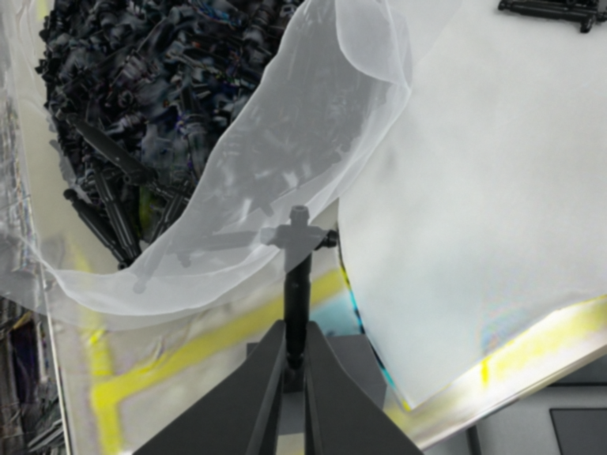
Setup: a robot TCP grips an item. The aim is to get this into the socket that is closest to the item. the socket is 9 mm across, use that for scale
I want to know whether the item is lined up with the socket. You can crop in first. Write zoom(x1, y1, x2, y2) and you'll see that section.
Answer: zoom(260, 290, 370, 400)
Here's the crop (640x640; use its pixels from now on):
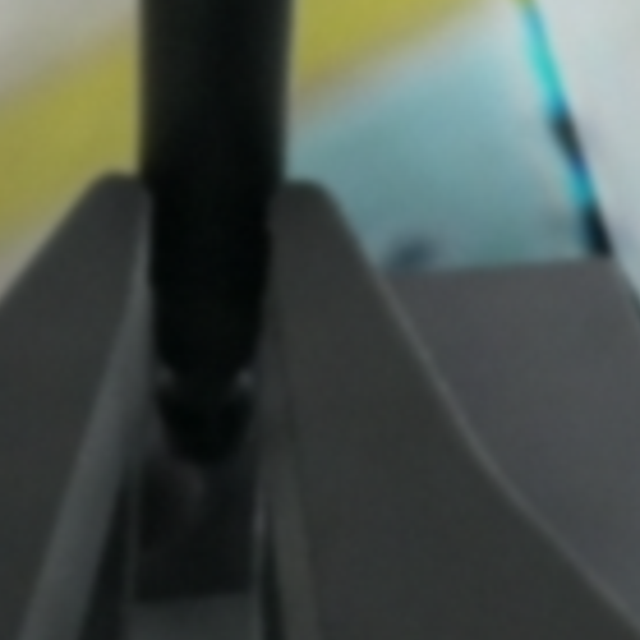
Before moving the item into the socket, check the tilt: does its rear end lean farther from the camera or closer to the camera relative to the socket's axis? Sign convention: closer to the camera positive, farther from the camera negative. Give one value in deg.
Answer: 0
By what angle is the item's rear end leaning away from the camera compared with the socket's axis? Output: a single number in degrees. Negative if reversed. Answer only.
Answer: 0
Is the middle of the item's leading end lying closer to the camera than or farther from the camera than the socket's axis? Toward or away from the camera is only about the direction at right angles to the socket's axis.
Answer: Farther
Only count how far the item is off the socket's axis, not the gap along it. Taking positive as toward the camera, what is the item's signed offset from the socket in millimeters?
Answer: -2 mm
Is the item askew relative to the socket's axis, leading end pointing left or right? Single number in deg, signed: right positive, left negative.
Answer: -1
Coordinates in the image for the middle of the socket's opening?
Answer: (122, 487)
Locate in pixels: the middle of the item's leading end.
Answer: (203, 440)
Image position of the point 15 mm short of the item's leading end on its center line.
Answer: (209, 243)
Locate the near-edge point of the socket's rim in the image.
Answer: (121, 553)
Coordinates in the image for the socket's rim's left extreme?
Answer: (44, 488)
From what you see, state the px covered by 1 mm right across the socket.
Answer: 17.2
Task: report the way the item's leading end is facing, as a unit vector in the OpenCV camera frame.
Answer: [-0.03, 0.91, 0.42]
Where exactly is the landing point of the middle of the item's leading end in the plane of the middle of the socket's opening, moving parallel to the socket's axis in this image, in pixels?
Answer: (203, 462)
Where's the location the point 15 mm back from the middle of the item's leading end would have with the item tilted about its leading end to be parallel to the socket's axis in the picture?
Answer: (206, 242)
